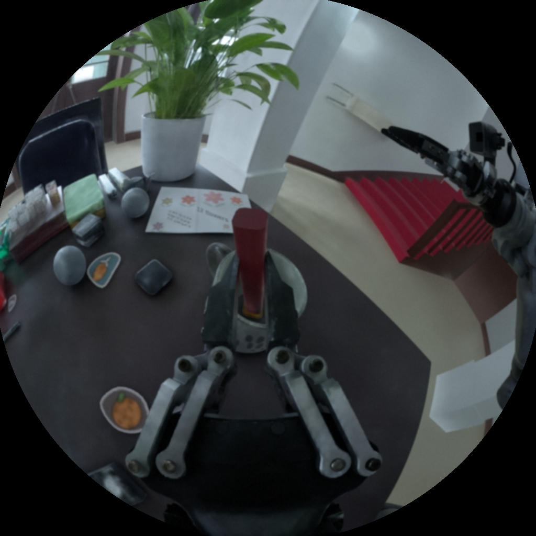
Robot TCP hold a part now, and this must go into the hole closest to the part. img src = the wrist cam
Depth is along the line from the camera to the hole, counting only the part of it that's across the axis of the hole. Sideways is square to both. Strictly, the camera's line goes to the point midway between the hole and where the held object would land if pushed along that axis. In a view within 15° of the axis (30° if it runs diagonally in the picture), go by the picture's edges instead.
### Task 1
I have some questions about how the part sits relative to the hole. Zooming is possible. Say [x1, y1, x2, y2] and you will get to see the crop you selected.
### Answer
[210, 260, 310, 360]
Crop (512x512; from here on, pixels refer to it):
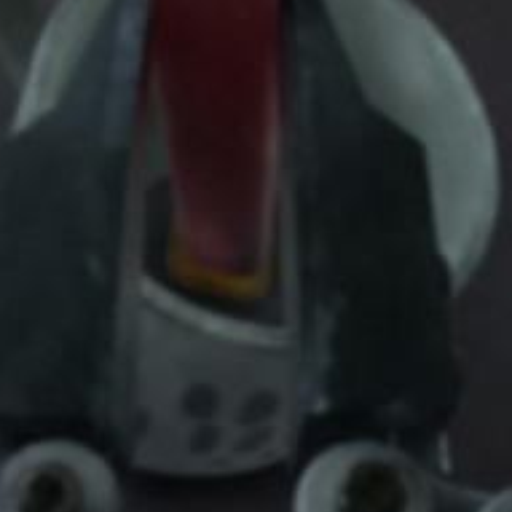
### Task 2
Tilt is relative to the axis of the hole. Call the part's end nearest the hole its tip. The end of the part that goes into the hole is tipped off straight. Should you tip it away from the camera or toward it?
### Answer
toward
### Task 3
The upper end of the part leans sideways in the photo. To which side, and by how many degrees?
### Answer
Left, 11°
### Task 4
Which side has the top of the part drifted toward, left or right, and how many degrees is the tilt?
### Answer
Left, 11°
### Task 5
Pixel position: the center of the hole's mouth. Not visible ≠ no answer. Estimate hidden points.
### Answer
(221, 250)
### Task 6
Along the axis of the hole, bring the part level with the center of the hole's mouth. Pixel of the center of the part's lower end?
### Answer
(204, 275)
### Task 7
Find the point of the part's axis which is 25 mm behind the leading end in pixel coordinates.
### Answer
(224, 192)
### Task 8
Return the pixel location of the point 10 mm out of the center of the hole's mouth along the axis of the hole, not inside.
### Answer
(233, 231)
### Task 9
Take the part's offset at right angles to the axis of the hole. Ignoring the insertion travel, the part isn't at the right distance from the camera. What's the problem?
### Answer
It's too close to the camera.
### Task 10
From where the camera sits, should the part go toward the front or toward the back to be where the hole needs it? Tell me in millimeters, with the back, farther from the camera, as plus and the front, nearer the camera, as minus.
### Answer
+7.5 mm
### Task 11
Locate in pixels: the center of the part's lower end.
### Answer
(227, 240)
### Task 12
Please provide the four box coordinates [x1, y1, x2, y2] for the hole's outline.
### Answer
[177, 211, 264, 290]
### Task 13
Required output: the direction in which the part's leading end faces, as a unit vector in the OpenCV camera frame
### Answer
[-0.05, 0.53, 0.85]
